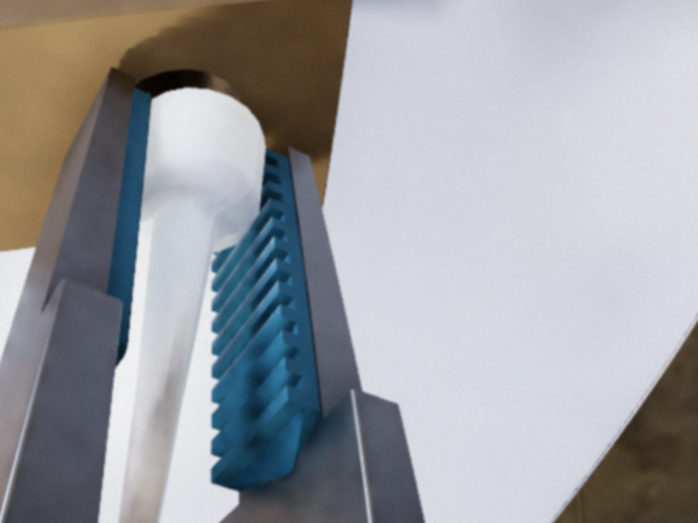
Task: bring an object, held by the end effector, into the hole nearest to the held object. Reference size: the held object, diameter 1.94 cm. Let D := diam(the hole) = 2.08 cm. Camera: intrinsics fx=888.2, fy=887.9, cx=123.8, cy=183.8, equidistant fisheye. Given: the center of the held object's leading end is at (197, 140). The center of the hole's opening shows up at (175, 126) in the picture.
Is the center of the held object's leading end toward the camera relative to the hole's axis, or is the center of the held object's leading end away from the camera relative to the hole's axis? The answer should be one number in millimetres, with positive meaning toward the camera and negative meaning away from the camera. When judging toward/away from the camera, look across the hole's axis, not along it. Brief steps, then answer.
Leading end at (197, 140), hole at (175, 126)
Gap along the axis ≈ 7.3 mm
Pushed straight in, it lands at (187, 108)
Its miss has a component of 13.4 px toward the camera
Scale that way ≈ 5.08 px/mm
Offset = 13.4 / 5.08 = 2.6 mm
=> 2.6
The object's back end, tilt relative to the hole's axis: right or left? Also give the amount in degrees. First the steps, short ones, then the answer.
Leading end at (197, 140)
50 mm back along its center line: (149, 457)
If it were straight, that would be at (290, 450)
The difference has a component of 137.4 px left
At about 9.52 px/mm, that's 137.4 / 9.52 = 14.4 mm
Its back end leans asin(14.4 / 50) = 17° that way, so its leading end points right
=> 17° left
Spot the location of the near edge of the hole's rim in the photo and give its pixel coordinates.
(158, 73)
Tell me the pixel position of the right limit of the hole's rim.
(242, 105)
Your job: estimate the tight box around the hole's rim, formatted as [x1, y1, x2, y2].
[106, 69, 243, 177]
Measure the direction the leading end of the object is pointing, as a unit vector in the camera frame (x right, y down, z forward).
[0.15, -0.70, 0.70]
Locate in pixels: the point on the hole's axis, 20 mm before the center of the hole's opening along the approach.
(203, 221)
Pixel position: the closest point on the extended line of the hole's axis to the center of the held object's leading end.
(184, 158)
